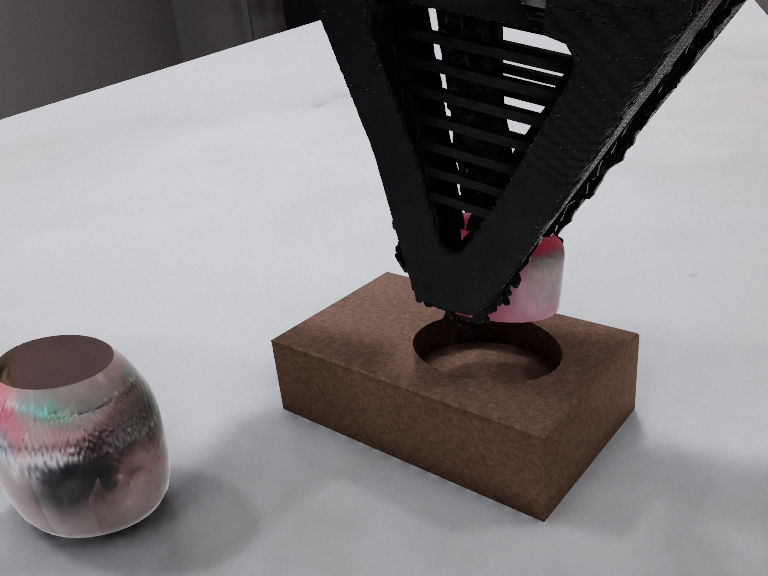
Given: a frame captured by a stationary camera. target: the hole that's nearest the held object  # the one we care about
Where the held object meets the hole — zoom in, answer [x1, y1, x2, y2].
[350, 190, 660, 500]
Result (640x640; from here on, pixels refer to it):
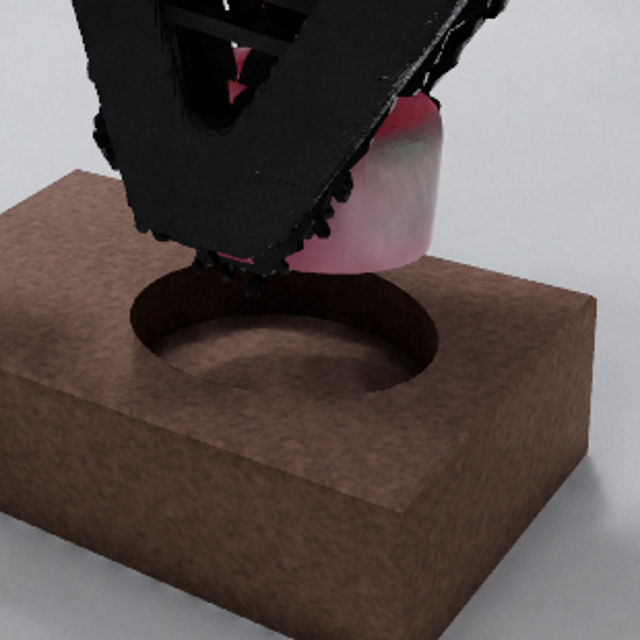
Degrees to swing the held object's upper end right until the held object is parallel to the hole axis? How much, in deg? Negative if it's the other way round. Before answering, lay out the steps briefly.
Leading end at [279, 210]
10 mm back along its center line: [284, 123]
If it were straight, that would be at [276, 125]
The difference has a component of 8.7 px right
At about 9.54 px/mm, that's 8.7 / 9.54 = 0.9 mm
Its upper end leans asin(0.9 / 10) = 5° that way, so its leading end points left
So: -5
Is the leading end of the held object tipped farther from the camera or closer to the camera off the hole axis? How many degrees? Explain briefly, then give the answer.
If it were straight, the held object would be seen about 64° from end-on
It's seen about 66° from end-on
Its upper end leans 66 - 64 = 2° farther from the camera, so its leading end points closer to the camera
So: 2° closer
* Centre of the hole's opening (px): [283, 319]
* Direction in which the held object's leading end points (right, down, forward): [0.00, 0.92, 0.40]
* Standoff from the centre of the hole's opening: 13.5 mm
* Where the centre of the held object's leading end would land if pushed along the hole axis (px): [283, 317]
